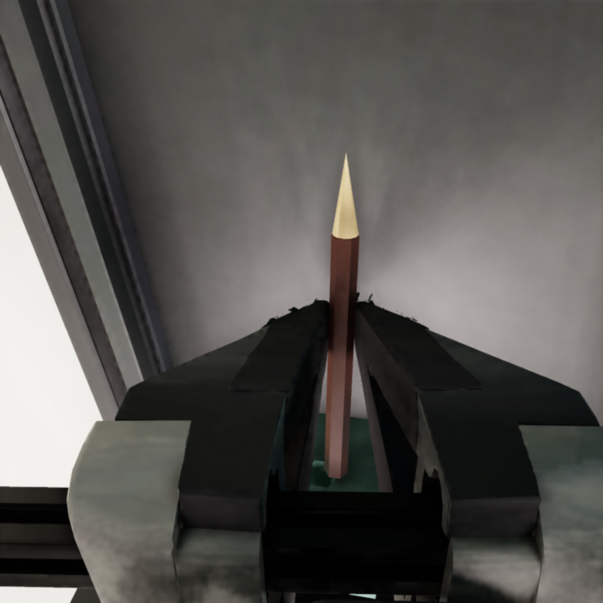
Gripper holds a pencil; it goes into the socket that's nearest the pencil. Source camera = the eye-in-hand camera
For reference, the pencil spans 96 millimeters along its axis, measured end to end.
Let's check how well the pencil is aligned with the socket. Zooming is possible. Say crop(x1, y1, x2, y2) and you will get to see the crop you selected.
crop(290, 400, 410, 520)
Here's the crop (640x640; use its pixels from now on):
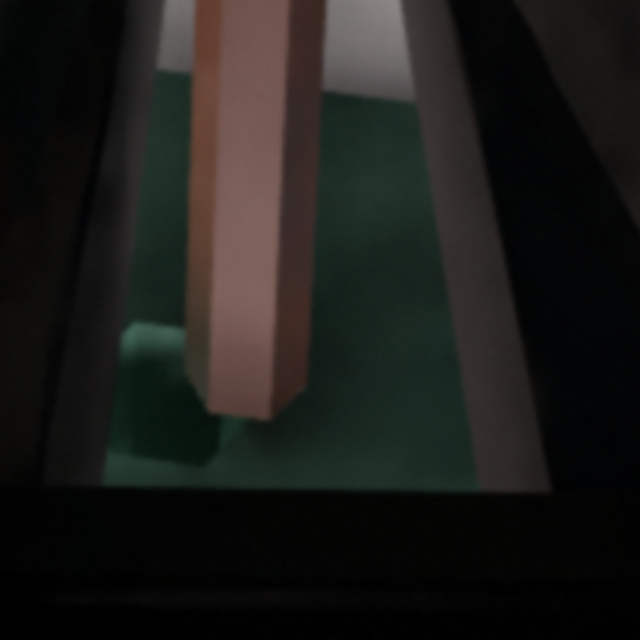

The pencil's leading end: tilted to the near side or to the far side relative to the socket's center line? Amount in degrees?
8° to the near side

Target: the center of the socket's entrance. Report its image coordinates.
(168, 392)

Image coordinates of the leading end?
(244, 383)

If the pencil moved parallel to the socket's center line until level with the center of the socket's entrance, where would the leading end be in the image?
(244, 399)
